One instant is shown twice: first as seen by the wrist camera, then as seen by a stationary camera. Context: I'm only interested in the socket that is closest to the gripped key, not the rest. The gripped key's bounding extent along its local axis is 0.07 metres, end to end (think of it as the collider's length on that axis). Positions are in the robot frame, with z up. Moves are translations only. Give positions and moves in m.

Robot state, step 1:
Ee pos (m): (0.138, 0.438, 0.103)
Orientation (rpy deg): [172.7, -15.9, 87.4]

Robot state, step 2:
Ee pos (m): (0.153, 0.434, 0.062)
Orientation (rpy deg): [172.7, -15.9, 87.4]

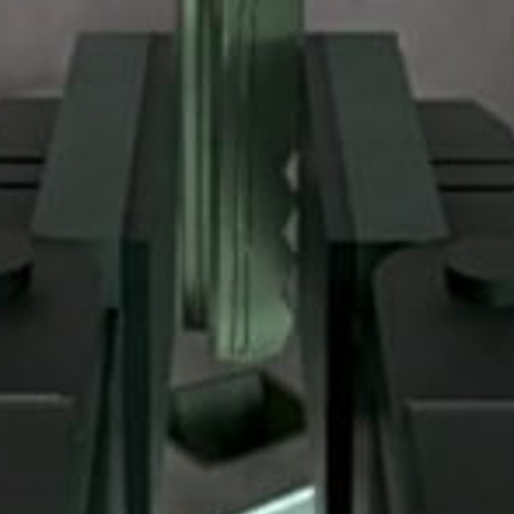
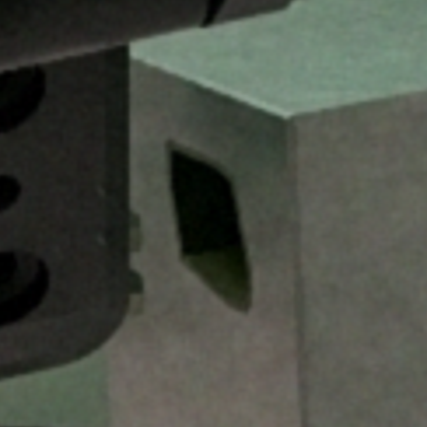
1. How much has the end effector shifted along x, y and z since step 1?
(0.015, -0.004, -0.041)
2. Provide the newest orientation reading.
[172.7, -15.9, 87.4]
